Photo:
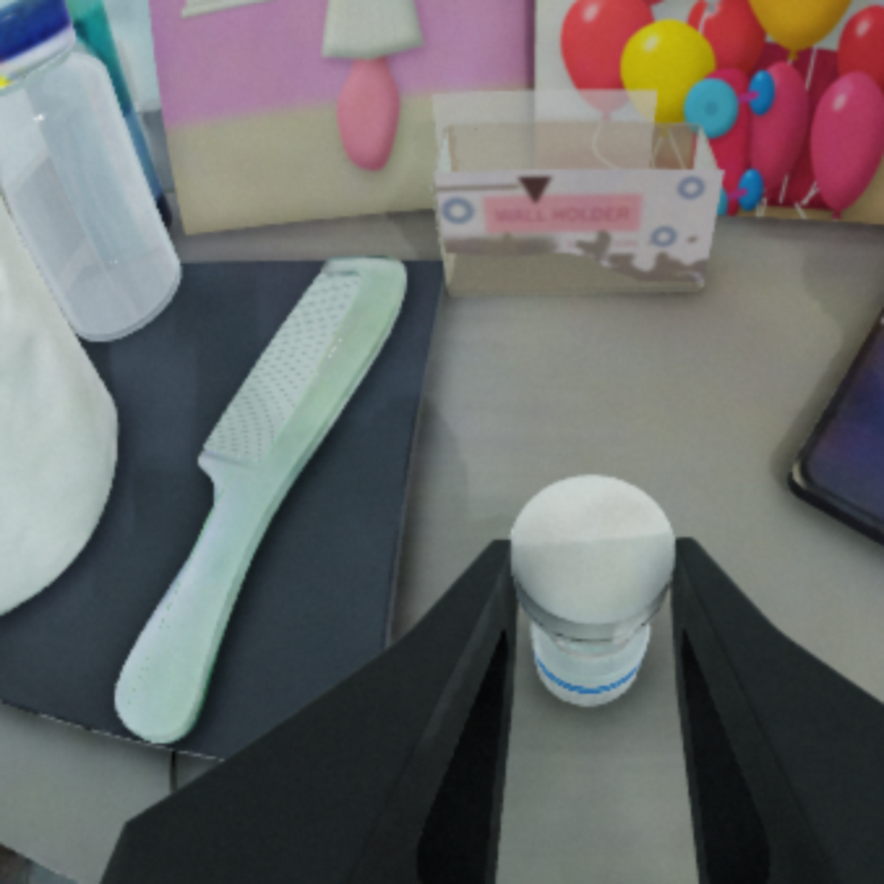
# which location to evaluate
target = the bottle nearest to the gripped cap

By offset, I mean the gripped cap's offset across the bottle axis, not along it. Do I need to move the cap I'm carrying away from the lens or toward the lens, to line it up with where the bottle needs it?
I need to move it away from the lens.

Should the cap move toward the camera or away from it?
away

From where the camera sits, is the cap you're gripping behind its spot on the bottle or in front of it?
In front
